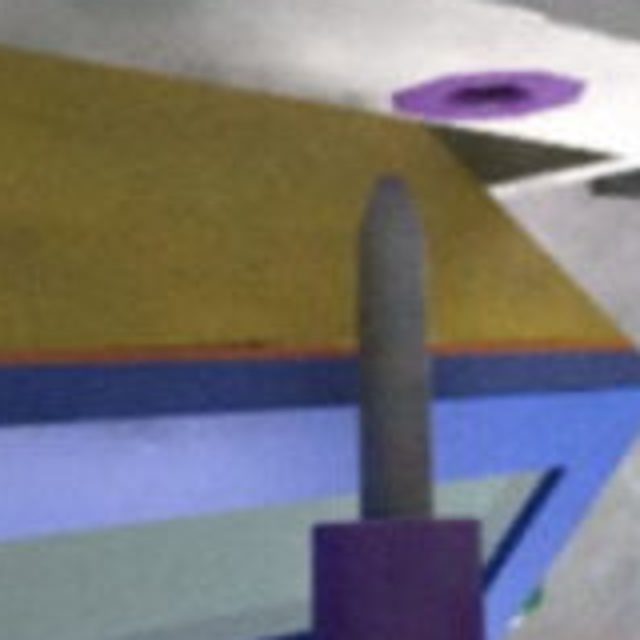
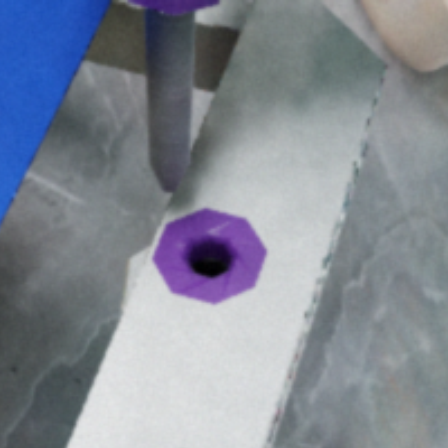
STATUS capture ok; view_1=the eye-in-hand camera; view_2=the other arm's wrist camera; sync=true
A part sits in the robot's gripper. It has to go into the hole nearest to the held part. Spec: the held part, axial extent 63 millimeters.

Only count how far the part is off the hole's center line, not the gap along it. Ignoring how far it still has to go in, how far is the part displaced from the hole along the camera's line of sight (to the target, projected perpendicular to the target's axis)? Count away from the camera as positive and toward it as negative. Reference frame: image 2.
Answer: +7 mm
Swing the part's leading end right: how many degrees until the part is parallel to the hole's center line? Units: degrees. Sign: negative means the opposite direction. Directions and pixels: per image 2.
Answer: 4.4
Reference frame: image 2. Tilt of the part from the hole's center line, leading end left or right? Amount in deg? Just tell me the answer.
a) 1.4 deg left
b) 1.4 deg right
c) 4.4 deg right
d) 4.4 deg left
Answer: d
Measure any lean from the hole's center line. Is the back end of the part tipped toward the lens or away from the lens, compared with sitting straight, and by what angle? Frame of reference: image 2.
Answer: Away from the lens, 3.7°
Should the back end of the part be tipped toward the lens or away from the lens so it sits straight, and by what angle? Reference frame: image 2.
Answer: Toward the lens, 3.7°
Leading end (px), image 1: (389, 176)
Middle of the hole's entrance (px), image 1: (487, 97)
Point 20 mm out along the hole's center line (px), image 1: (506, 329)
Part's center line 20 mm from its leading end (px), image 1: (394, 412)
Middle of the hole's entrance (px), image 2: (209, 255)
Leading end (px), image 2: (169, 187)
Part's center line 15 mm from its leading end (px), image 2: (169, 91)
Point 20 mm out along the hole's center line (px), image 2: (208, 147)
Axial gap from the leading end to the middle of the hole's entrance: 6 mm
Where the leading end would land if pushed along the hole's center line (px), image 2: (171, 218)
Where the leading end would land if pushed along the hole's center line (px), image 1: (386, 109)
